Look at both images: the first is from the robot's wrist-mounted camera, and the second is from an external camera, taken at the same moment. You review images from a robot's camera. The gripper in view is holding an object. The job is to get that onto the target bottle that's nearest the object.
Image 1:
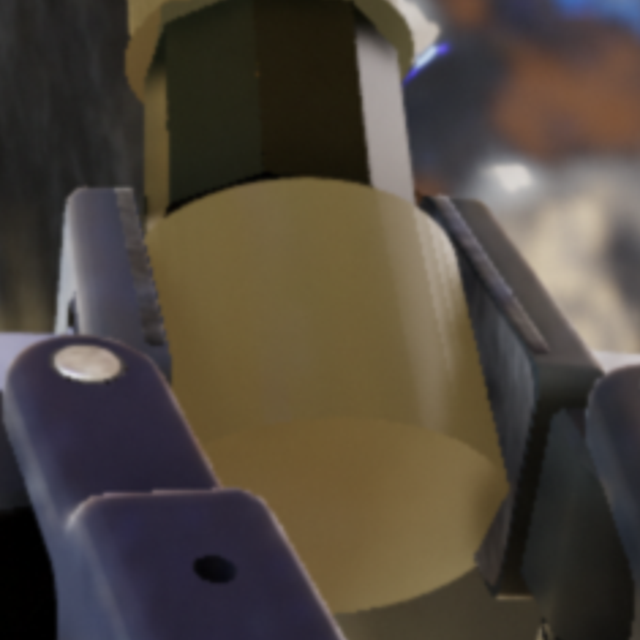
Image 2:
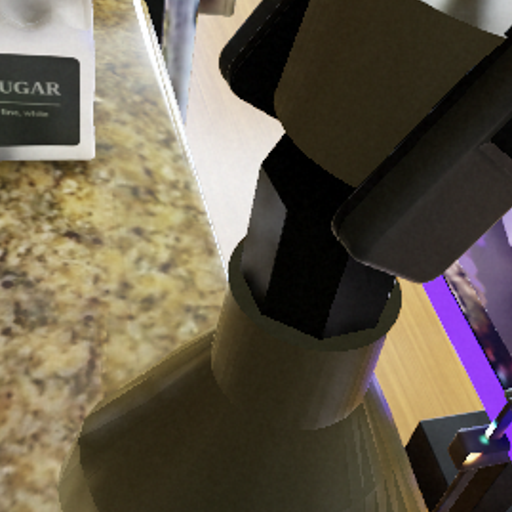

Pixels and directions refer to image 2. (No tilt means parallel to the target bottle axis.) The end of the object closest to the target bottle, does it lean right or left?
It leans left.

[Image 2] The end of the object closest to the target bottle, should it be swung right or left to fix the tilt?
It should be swung right.

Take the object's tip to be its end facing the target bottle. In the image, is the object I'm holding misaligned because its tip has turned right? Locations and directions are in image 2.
No

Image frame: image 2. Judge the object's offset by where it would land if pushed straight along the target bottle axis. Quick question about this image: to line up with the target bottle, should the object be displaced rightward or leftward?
It should be displaced leftward.

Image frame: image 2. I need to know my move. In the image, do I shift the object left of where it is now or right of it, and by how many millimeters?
Left of it, 2.0 mm

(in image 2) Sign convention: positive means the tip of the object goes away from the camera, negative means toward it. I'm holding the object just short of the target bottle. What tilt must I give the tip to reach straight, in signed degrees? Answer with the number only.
5.3

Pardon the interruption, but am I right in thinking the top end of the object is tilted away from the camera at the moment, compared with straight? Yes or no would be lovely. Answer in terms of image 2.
Yes

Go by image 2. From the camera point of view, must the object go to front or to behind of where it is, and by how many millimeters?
To front, 2.8 mm

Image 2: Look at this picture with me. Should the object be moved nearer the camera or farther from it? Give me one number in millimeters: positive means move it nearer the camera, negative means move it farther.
+2.8 mm
